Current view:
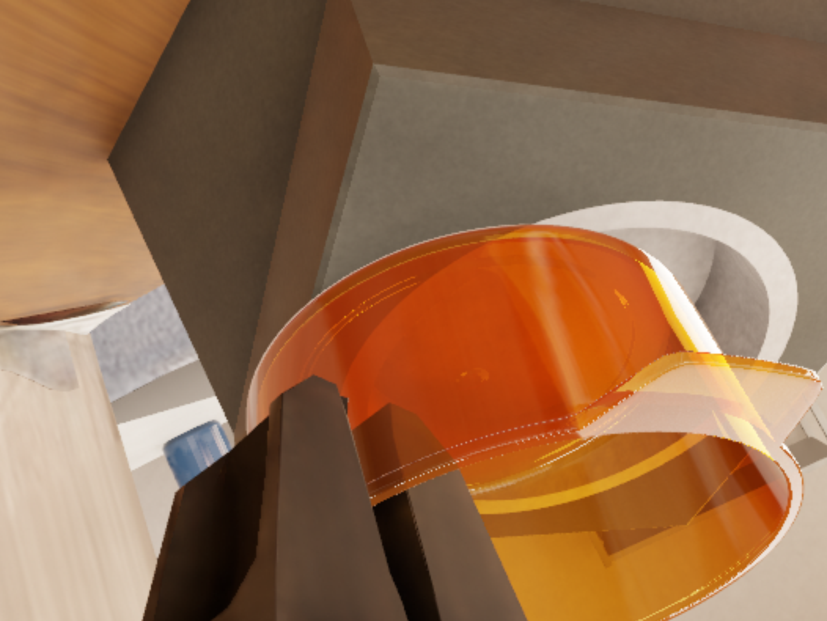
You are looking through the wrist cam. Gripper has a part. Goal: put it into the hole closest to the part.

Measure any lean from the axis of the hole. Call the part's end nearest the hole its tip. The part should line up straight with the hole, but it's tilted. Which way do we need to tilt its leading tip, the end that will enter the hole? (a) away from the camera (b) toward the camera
a
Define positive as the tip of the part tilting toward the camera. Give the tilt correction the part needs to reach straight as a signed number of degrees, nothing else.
-2
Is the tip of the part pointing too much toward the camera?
Yes
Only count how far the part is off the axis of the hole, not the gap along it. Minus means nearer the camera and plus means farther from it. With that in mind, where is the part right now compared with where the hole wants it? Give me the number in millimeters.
-20 mm
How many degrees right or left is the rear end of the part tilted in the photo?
2° left.
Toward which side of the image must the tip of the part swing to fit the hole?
Left
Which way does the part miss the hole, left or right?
left
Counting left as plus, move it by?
-17 mm
